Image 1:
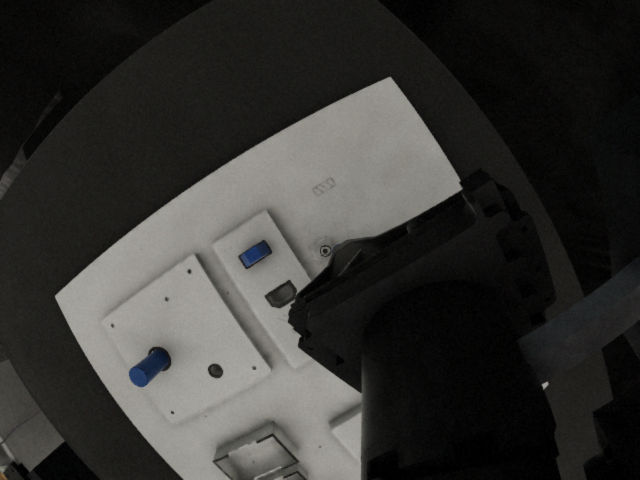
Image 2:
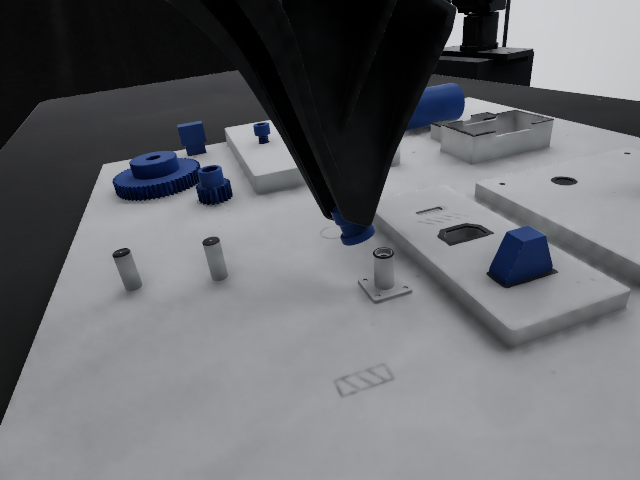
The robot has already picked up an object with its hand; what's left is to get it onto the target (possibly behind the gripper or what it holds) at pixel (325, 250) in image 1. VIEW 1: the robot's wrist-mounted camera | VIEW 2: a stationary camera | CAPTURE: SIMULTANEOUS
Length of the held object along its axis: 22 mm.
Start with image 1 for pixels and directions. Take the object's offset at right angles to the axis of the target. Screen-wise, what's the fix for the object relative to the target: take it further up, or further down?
Take it further up on the screen.
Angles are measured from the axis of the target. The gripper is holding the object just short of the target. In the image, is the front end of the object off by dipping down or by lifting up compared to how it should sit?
up
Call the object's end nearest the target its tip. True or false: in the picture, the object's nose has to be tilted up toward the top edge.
False
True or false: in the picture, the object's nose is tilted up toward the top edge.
True
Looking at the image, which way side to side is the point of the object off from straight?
Left
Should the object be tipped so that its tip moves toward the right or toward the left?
Its tip should move toward the right.
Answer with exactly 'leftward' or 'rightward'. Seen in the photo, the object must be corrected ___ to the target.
leftward
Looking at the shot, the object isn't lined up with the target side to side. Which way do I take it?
Left
